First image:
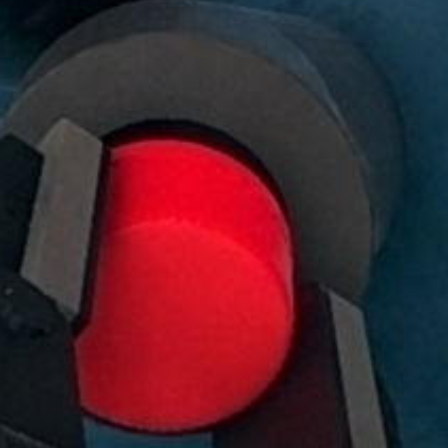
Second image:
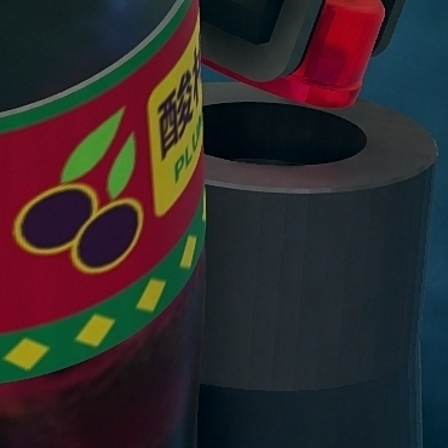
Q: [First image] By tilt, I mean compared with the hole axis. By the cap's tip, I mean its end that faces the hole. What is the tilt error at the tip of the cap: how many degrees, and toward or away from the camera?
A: 15.9° toward the camera
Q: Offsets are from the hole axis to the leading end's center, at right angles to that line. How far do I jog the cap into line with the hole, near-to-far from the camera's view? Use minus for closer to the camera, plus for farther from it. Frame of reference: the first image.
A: +2 mm
